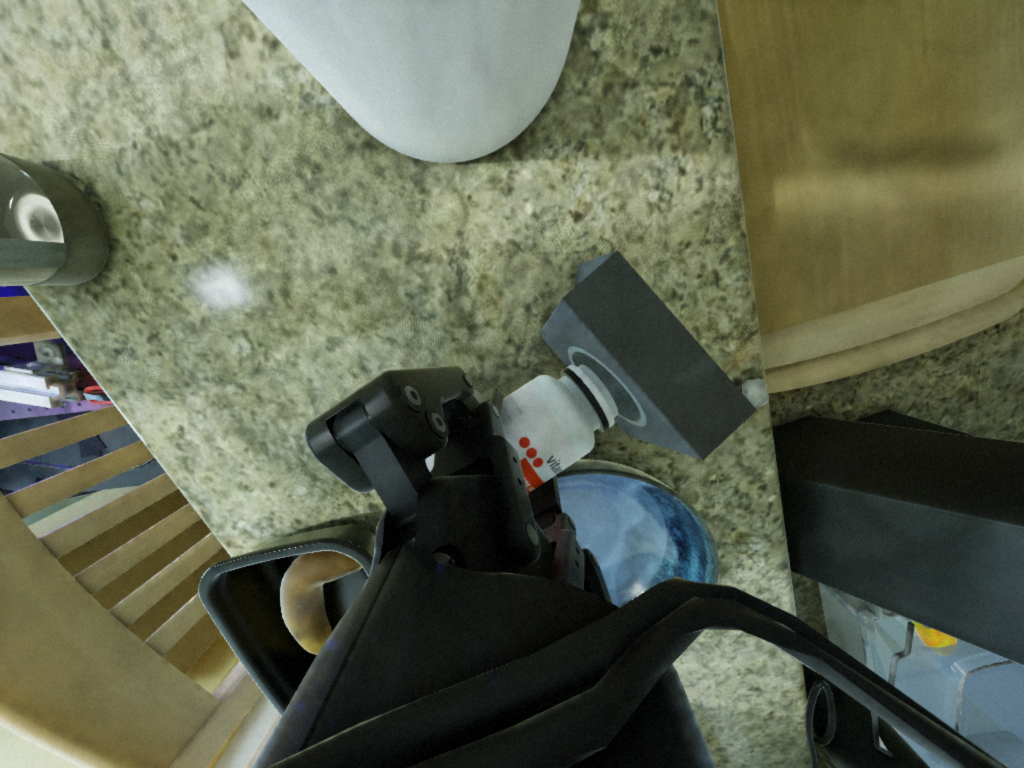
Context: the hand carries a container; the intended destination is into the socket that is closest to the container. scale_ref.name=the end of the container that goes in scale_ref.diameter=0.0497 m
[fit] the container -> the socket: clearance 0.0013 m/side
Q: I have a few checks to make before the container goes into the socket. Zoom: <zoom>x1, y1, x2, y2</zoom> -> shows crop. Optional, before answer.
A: <zoom>490, 310, 700, 520</zoom>
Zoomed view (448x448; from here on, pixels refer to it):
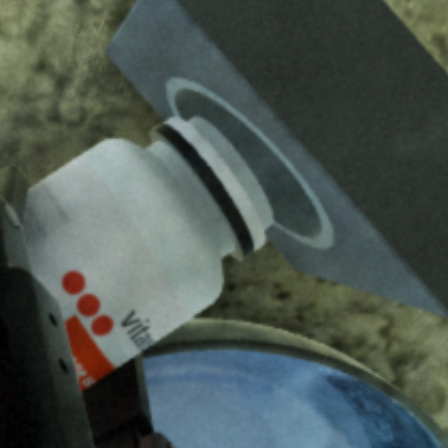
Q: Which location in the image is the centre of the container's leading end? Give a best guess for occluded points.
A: (230, 170)
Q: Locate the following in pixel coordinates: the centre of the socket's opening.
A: (243, 163)
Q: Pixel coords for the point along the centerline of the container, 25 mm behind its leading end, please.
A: (151, 223)
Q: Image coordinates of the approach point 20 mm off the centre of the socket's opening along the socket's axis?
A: (187, 213)
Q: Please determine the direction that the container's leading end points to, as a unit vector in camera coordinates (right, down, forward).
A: [0.83, -0.55, 0.02]
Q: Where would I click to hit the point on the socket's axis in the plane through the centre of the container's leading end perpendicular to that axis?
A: (230, 175)
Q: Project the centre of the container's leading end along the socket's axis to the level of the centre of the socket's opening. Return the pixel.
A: (243, 159)
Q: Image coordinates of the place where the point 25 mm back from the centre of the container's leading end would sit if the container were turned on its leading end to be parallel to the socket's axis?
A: (159, 234)
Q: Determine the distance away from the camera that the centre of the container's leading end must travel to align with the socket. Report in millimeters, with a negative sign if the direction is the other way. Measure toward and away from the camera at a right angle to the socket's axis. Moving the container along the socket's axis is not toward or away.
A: +3.2
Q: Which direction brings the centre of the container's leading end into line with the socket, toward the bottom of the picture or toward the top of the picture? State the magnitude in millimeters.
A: down, 0.8 mm
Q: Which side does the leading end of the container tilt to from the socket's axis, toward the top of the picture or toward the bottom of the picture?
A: down
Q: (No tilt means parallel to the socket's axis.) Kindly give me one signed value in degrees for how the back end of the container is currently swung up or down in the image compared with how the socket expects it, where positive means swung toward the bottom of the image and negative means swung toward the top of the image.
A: -8°
